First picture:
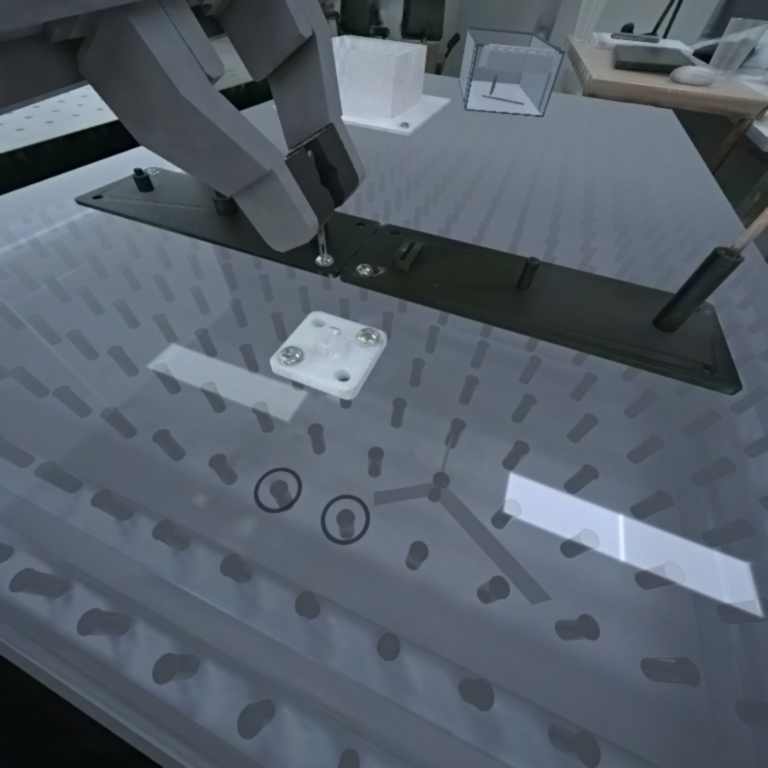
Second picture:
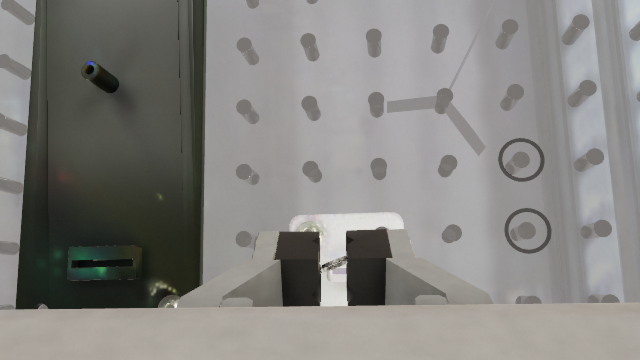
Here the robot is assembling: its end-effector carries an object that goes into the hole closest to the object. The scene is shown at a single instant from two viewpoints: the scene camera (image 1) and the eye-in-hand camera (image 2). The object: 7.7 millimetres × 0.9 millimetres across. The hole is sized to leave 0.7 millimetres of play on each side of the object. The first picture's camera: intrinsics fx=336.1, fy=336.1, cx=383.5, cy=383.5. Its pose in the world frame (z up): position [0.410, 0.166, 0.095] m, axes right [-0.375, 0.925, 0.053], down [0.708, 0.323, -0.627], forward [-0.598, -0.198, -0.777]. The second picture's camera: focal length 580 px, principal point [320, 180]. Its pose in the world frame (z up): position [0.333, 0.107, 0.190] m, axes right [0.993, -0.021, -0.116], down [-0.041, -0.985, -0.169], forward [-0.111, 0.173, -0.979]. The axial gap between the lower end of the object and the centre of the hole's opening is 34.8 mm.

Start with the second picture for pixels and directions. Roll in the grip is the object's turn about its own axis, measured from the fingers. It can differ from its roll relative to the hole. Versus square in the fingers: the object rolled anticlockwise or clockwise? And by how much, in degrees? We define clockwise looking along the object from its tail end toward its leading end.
20° anticlockwise

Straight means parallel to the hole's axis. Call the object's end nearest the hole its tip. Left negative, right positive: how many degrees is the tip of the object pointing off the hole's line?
-5°

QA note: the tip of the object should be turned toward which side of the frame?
Right

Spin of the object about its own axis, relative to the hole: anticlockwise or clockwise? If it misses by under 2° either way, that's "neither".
anticlockwise

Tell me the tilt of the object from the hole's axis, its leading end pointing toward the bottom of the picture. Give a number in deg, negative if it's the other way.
1
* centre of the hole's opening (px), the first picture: [330, 336]
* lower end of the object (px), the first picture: [324, 262]
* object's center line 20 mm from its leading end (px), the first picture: [317, 205]
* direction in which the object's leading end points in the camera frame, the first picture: [-0.03, 0.56, 0.83]
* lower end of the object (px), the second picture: [333, 267]
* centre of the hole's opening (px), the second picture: [345, 270]
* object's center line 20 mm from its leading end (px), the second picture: [333, 264]
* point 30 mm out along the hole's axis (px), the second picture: [337, 269]
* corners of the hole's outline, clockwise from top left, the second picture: [330, 267], [359, 267], [359, 274], [330, 274]
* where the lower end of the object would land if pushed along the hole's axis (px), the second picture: [343, 269]
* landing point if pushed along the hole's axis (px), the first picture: [331, 336]

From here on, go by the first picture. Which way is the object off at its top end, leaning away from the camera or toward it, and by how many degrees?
Toward the camera, 5°
